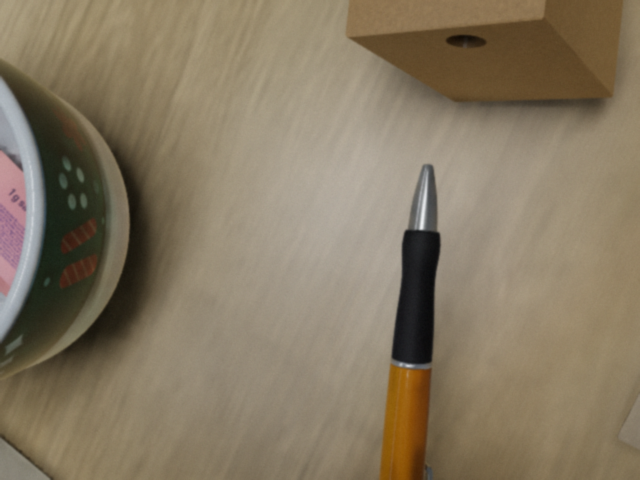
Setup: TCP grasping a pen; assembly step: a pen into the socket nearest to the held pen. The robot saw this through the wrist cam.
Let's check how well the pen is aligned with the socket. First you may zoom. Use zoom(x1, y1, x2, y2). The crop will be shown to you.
zoom(240, 20, 600, 380)
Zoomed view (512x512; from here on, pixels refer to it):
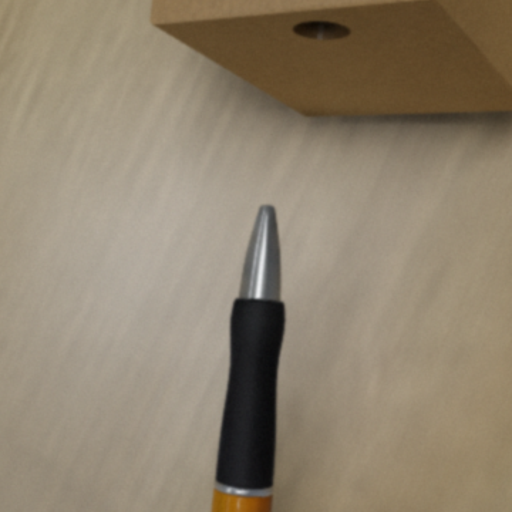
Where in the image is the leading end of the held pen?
(267, 205)
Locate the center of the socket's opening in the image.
(321, 30)
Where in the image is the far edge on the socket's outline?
(320, 39)
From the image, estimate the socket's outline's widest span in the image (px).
58 px
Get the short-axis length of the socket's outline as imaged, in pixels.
18 px
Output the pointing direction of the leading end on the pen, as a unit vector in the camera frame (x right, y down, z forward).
[0.08, -1.00, -0.05]
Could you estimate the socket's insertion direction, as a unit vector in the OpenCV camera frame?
[0.11, -0.99, 0.02]
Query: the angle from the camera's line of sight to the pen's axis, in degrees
86°
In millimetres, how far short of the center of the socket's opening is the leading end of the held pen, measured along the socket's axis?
36.0 mm
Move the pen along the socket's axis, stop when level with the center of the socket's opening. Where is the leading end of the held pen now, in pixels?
(288, 13)
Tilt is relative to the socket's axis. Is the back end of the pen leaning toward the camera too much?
No
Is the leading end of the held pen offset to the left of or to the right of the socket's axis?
left
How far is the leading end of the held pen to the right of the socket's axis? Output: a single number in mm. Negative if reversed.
-6.5
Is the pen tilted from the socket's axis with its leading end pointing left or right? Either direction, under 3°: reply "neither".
neither
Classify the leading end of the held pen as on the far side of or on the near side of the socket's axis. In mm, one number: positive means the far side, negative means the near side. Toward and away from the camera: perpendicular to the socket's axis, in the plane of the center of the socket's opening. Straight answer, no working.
-9.0
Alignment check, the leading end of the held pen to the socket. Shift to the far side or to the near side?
far side
